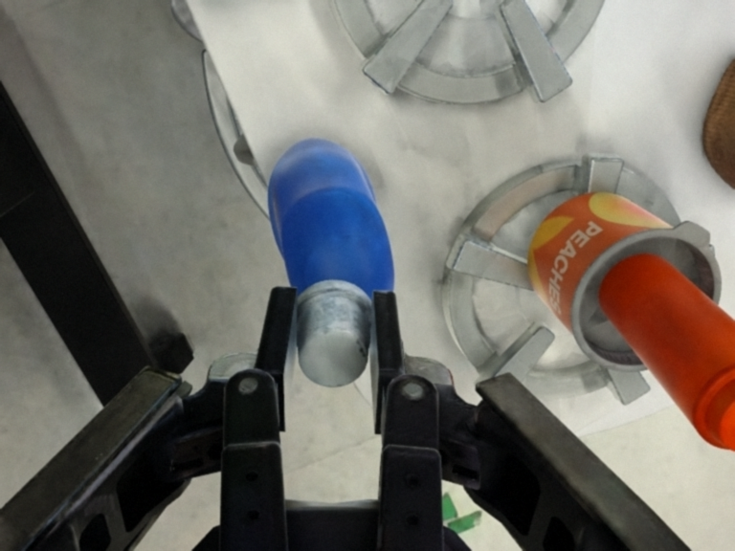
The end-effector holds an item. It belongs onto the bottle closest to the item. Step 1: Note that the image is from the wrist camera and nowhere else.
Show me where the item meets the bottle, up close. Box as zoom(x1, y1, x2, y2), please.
zoom(270, 210, 440, 380)
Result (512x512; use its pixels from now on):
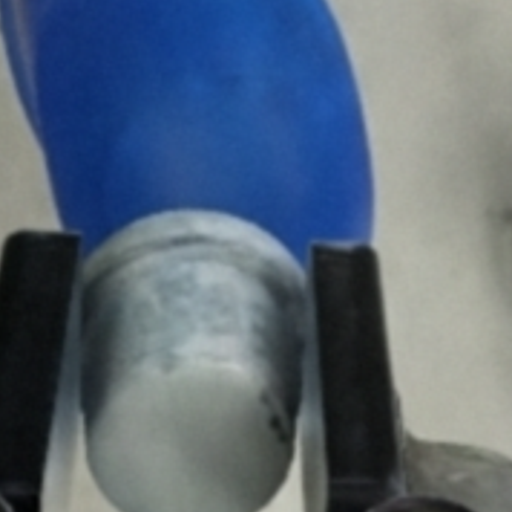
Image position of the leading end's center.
(191, 322)
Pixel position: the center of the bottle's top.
(231, 240)
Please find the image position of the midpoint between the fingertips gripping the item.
(192, 315)
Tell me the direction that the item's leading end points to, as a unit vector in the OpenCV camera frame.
[-0.04, -0.42, 0.91]
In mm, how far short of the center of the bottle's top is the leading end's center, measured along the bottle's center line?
30 mm
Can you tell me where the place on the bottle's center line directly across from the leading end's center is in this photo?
(263, 344)
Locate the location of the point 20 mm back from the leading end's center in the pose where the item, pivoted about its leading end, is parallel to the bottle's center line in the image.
(210, 405)
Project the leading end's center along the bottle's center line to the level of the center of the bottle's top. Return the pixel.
(167, 219)
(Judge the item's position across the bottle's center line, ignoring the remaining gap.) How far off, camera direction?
4 mm too close to the camera.
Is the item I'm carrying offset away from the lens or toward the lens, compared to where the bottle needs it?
It's offset toward the lens.
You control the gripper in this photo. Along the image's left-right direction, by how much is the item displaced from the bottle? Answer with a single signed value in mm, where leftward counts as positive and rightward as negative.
+6 mm
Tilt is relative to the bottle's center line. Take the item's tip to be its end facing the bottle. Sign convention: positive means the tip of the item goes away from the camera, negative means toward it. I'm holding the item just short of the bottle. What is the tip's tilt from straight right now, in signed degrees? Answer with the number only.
-4.3
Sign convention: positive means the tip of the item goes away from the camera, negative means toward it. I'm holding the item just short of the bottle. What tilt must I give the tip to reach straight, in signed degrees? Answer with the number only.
4.3
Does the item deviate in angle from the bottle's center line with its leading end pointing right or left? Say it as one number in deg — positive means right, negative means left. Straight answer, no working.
6.5
